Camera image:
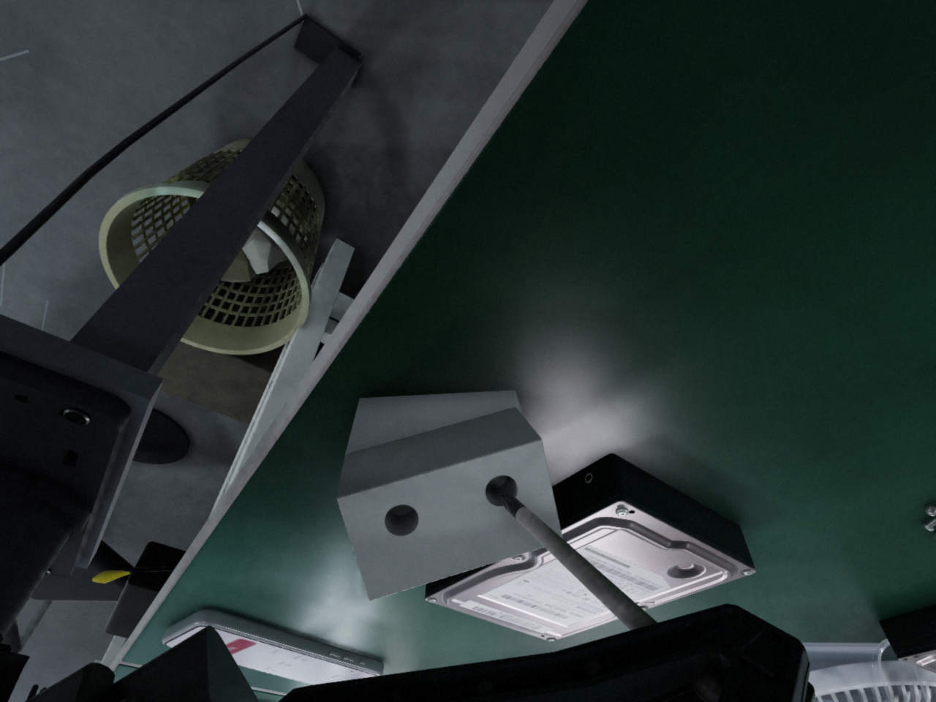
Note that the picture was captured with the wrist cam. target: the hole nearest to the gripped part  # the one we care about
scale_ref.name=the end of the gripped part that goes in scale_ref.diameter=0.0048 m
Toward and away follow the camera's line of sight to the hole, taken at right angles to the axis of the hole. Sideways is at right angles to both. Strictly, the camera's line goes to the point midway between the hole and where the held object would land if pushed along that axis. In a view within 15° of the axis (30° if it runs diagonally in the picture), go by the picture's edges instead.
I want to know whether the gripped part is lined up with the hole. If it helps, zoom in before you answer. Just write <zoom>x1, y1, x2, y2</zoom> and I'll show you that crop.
<zoom>450, 450, 550, 550</zoom>
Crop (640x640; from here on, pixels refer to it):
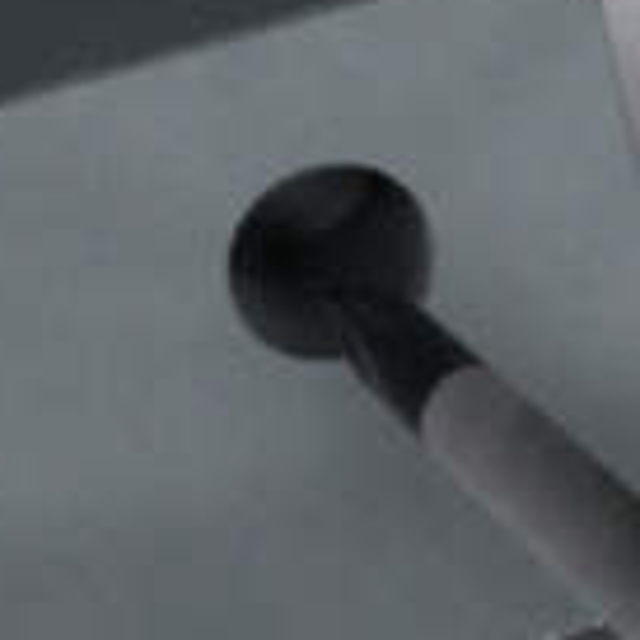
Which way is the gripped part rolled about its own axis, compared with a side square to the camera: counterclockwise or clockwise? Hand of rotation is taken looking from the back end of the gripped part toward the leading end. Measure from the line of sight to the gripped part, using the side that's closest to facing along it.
Clockwise
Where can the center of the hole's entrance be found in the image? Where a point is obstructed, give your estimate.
(331, 263)
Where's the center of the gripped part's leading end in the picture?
(337, 295)
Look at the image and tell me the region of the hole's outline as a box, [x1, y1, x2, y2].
[227, 164, 434, 361]
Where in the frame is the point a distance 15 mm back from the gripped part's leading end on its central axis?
(480, 424)
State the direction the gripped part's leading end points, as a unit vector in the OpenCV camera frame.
[-0.37, -0.13, 0.92]
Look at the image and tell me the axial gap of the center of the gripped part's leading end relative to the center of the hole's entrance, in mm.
2 mm
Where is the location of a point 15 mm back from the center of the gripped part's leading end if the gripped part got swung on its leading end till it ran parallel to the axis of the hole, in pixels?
(409, 449)
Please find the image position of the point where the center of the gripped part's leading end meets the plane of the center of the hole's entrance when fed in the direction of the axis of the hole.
(327, 274)
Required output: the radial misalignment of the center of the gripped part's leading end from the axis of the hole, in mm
1 mm
